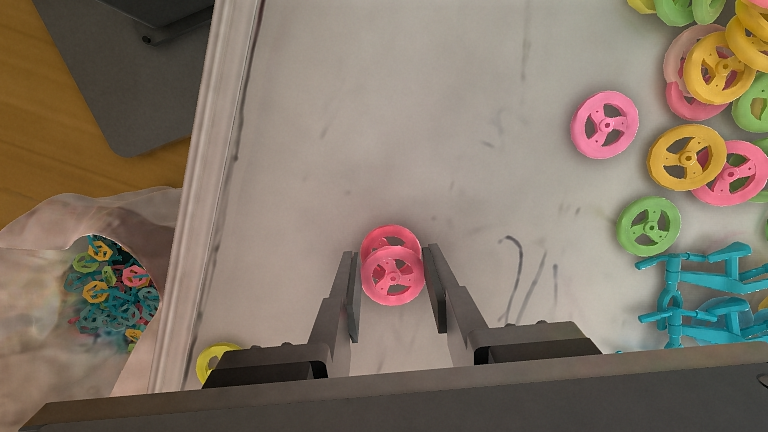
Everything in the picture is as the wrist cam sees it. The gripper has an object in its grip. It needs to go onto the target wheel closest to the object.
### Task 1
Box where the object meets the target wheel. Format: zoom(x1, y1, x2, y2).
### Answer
zoom(340, 220, 460, 340)
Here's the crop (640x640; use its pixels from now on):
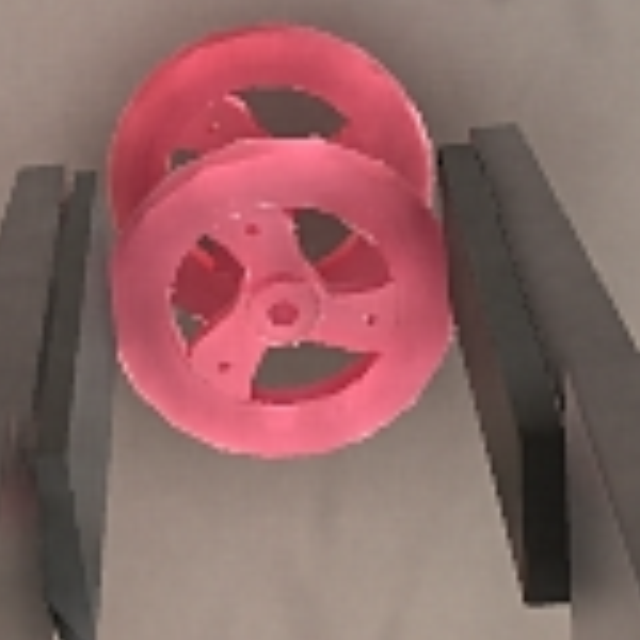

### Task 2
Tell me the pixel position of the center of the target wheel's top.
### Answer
[270, 190]

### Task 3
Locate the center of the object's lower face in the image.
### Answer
[280, 285]

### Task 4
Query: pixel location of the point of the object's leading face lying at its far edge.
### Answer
[289, 432]

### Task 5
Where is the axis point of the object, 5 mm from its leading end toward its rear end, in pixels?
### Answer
[283, 314]

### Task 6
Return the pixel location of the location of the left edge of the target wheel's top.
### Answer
[109, 200]

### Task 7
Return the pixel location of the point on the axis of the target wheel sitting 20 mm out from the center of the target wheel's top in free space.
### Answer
[274, 269]

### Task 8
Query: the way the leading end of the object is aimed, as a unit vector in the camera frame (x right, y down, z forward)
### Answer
[-0.02, -0.34, 0.94]

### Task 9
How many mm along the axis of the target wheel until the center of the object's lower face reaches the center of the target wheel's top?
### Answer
10.7 mm

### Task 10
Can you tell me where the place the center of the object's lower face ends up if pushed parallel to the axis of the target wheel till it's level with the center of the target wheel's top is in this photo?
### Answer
[277, 242]

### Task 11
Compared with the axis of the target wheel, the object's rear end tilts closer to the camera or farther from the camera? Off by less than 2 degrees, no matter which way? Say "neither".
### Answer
farther

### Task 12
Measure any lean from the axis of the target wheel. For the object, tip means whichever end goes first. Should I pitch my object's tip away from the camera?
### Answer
Yes.

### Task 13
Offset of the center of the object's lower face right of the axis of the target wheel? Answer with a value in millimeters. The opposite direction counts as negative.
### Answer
0.4

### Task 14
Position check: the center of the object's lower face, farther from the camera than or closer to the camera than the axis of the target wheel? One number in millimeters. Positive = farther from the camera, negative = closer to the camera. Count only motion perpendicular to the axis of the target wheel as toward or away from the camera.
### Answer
5.1

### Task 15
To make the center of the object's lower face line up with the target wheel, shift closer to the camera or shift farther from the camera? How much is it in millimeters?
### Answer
closer, 5.1 mm

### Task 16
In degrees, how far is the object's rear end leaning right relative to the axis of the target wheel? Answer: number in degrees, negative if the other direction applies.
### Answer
1
